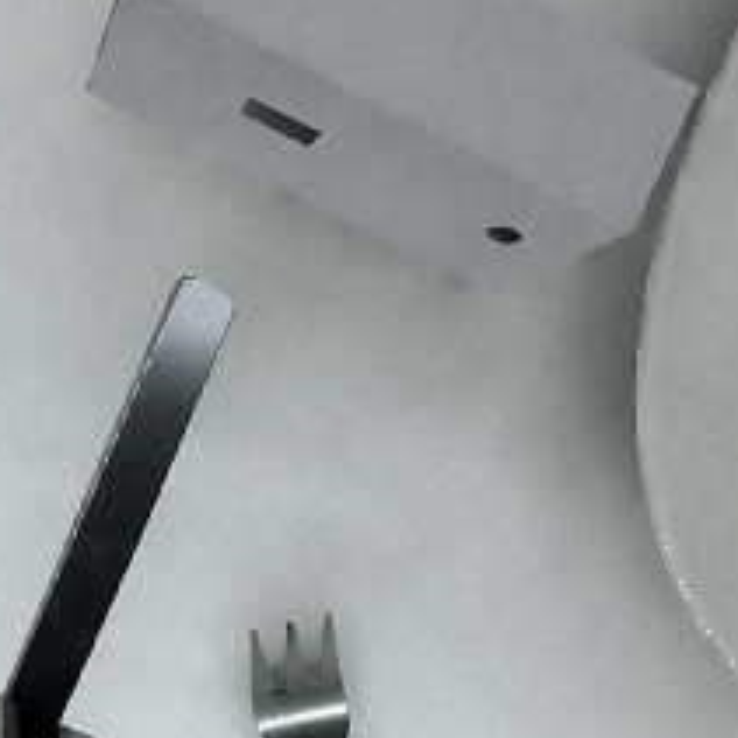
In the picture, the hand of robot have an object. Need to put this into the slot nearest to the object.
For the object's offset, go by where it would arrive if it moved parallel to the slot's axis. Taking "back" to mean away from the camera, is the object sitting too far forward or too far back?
too far back
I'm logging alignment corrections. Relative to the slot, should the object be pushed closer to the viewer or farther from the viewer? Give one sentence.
It should be pushed closer to the viewer.
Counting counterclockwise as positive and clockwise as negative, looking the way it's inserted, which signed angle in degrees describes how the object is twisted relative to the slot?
-11°
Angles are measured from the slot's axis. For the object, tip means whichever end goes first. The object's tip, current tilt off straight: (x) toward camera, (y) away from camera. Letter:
y
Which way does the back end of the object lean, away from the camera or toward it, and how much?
Toward the camera, 3 degrees.
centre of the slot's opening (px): [279, 122]
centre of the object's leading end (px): [207, 289]
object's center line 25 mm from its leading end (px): [149, 425]
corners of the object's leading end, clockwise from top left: [176, 276], [185, 271], [239, 303], [229, 307]
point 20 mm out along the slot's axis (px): [230, 238]
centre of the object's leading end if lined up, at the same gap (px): [210, 282]
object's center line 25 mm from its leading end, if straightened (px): [148, 427]
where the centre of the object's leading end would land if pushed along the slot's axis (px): [275, 134]
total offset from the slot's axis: 3.7 mm
